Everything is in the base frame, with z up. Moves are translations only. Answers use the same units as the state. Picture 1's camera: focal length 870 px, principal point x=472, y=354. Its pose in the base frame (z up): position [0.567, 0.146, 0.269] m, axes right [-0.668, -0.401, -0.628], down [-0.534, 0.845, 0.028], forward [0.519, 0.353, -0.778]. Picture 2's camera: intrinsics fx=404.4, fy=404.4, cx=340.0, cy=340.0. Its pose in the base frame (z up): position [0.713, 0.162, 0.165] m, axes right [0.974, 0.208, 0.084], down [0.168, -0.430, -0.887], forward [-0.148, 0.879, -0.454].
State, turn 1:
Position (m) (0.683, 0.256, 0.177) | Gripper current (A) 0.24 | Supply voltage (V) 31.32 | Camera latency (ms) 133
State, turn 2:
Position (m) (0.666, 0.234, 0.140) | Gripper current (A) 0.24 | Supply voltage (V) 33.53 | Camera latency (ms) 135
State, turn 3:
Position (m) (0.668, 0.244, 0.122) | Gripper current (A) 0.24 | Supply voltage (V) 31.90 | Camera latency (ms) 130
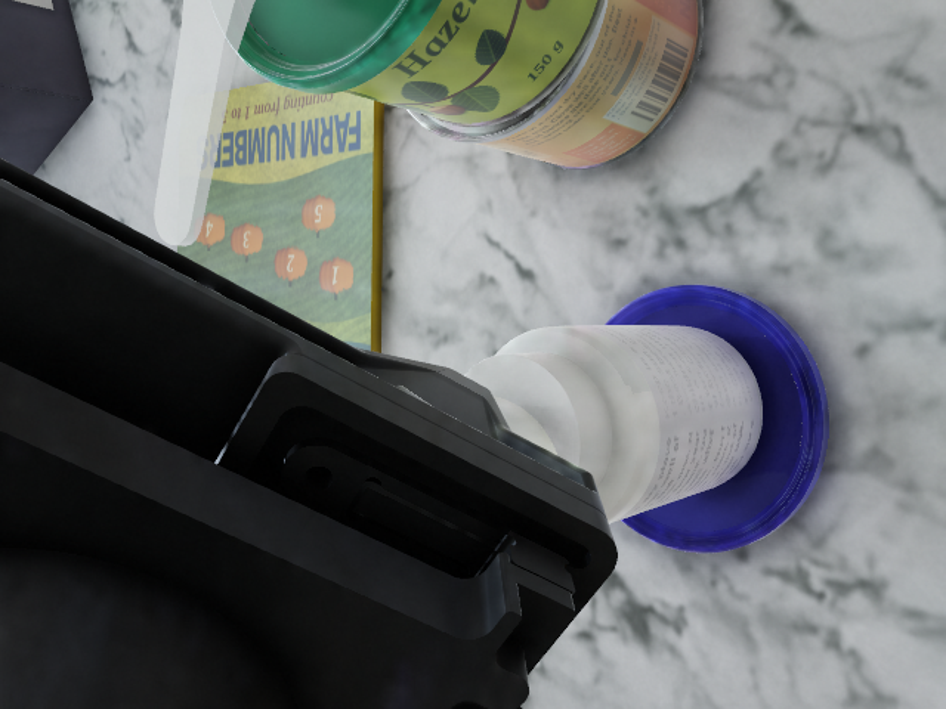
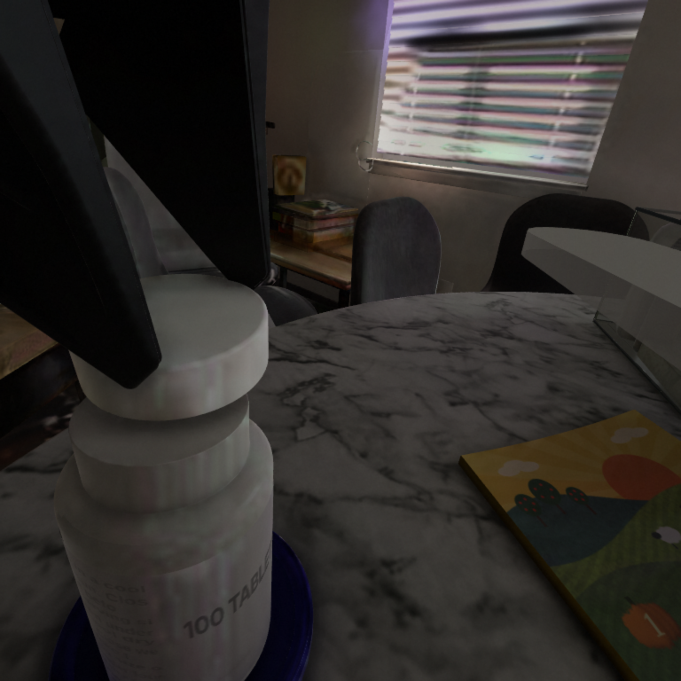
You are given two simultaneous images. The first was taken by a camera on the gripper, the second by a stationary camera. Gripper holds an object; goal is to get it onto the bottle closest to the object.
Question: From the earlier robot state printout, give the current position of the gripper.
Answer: (0.668, 0.244, 0.122)
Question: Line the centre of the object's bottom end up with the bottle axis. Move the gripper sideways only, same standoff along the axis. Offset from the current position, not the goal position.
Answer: (0.003, -0.013, 0.000)
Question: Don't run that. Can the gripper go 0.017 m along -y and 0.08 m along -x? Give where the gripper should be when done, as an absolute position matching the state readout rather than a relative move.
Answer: (0.588, 0.227, 0.122)
